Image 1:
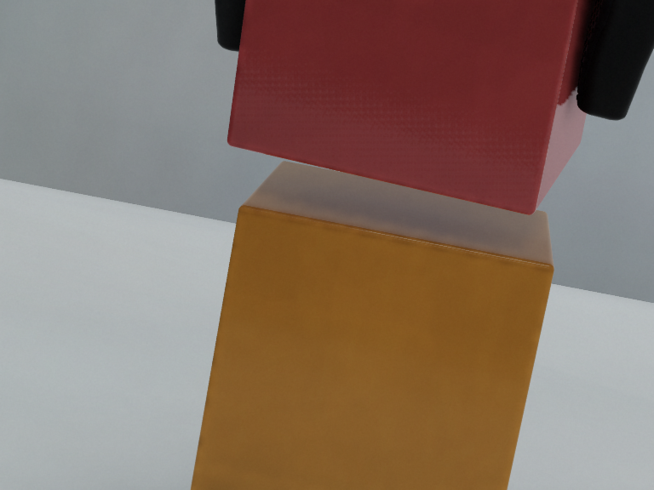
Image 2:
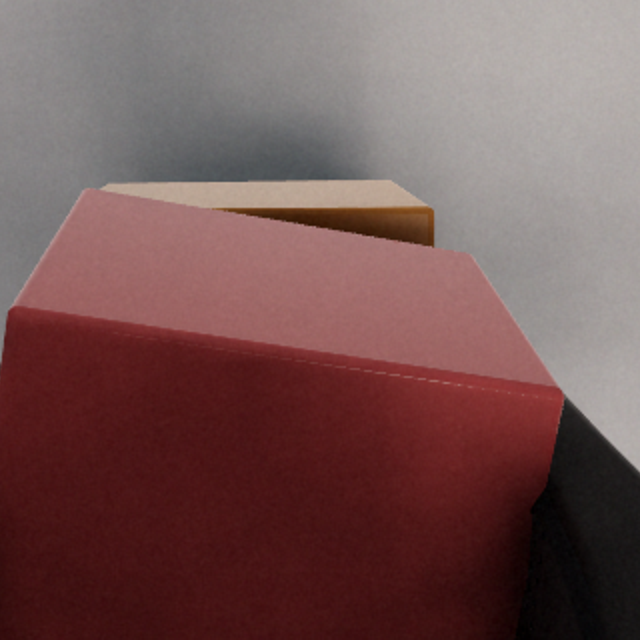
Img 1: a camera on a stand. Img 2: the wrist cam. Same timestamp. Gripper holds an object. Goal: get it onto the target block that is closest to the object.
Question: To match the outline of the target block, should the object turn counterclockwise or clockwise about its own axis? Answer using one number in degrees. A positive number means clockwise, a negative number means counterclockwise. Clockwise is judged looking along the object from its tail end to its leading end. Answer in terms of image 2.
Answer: -9

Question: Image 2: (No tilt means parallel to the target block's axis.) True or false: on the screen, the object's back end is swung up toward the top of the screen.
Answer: False

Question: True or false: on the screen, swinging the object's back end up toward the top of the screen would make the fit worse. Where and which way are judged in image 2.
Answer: False

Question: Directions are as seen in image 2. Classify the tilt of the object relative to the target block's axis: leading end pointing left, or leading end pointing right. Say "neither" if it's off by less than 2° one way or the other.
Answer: neither

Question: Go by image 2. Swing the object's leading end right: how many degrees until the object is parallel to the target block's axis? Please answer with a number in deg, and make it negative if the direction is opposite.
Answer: 0

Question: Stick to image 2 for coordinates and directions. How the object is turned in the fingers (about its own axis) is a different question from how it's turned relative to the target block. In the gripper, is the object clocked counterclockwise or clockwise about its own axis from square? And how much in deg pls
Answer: Clockwise, 8°

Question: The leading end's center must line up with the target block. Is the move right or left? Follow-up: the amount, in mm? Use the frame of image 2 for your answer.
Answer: Right, 0.5 mm

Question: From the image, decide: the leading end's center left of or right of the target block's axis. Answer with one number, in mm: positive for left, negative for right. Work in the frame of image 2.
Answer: 0.5

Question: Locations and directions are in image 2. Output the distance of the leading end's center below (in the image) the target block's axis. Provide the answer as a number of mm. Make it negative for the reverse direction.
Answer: -0.4

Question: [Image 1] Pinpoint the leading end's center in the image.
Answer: (414, 146)

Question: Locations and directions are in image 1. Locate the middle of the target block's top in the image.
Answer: (405, 207)

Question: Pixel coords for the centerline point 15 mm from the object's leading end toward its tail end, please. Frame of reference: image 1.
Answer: (433, 38)

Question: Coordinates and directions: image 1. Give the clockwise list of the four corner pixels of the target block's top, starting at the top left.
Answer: (279, 158), (550, 210), (557, 266), (236, 204)

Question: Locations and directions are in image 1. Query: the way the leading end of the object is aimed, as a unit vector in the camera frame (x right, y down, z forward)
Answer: [-0.15, 0.93, 0.33]

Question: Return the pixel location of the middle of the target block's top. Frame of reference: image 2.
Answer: (252, 390)

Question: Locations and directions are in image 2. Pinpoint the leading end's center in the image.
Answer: (249, 405)

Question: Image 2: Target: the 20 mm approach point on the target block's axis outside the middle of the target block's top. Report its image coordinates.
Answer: (254, 439)

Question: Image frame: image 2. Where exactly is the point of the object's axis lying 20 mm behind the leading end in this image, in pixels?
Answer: (248, 487)

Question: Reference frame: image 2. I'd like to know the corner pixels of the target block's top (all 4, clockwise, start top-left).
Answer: (65, 207), (438, 205), (437, 569), (70, 571)

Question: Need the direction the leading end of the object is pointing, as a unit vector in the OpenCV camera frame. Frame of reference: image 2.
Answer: [0.01, -0.18, 0.98]

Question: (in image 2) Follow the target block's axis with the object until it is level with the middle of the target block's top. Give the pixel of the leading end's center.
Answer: (248, 386)

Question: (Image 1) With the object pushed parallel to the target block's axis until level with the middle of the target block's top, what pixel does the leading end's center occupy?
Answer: (402, 206)
